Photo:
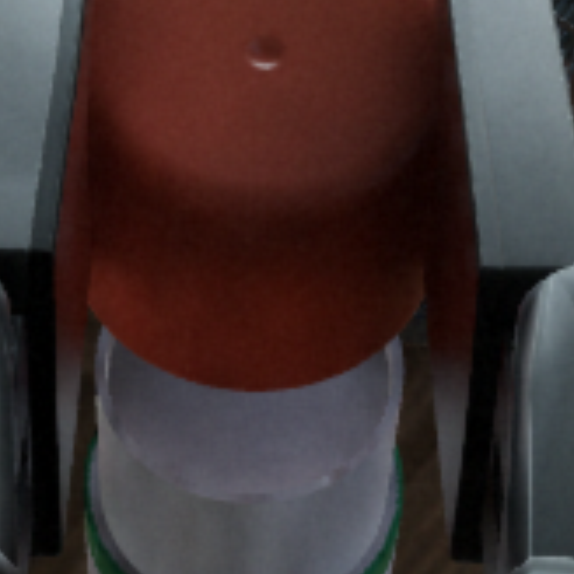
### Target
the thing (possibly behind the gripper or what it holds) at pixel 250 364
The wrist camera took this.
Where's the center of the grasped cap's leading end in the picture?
(253, 231)

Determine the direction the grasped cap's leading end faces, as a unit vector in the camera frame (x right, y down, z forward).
[-0.07, 0.54, 0.84]

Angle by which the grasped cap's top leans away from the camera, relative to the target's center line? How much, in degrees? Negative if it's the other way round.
0

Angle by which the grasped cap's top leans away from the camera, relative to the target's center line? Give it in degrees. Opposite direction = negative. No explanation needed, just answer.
0

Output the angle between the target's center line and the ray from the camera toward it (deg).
30 degrees

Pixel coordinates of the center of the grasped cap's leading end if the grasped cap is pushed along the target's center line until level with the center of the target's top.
(247, 334)

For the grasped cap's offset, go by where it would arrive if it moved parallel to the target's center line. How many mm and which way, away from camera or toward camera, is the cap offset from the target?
2.6 mm away from the camera.

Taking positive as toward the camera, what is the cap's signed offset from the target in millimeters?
-2.6 mm

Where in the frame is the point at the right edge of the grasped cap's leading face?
(436, 242)

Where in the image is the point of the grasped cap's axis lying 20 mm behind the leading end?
(264, 66)

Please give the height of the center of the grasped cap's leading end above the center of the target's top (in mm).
14.4 mm

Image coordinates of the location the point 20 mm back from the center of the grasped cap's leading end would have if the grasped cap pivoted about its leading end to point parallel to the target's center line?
(261, 64)
